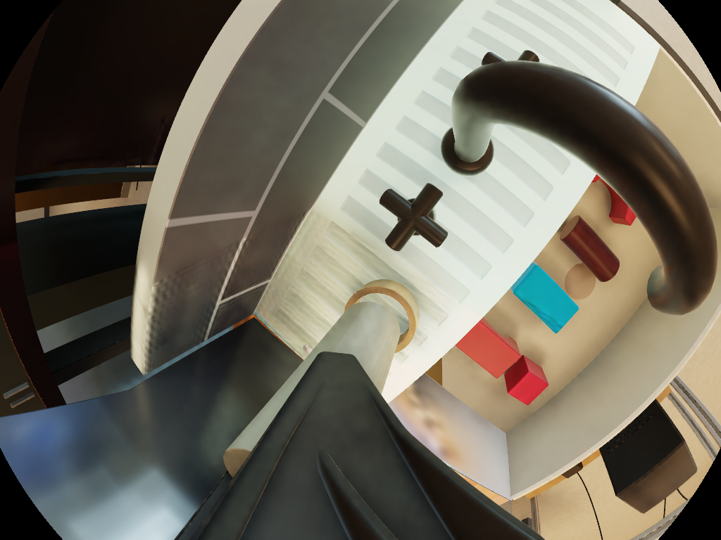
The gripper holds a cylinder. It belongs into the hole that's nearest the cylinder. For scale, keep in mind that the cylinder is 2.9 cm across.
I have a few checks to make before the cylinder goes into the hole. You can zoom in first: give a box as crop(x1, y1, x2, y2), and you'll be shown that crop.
crop(280, 250, 430, 400)
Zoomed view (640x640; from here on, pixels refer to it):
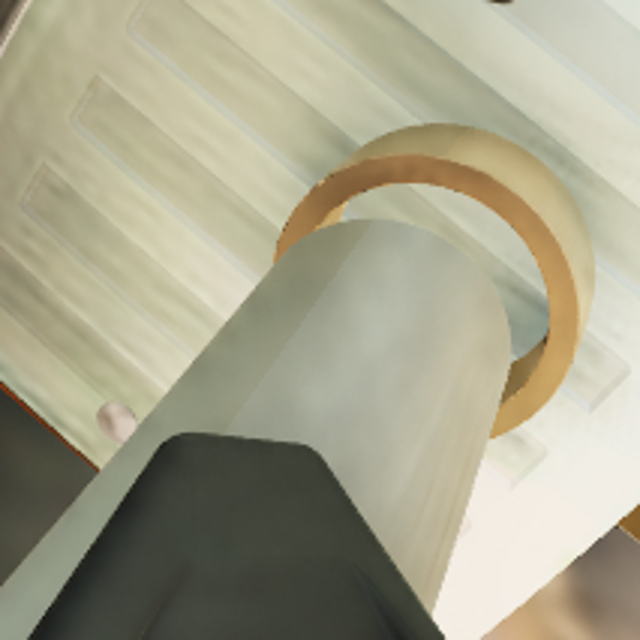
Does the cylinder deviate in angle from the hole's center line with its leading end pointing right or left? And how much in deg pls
left, 4°
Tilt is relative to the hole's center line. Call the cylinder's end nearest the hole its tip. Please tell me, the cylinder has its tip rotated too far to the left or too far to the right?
Too far to the left.
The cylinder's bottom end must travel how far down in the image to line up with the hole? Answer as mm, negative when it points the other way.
+3.8
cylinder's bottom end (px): (381, 339)
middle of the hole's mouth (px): (420, 308)
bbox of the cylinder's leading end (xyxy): [258, 217, 511, 450]
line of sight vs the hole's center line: 28°
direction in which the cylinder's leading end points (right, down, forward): [0.26, -0.24, 0.93]
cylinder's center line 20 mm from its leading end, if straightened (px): (320, 424)
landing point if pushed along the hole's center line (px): (423, 281)
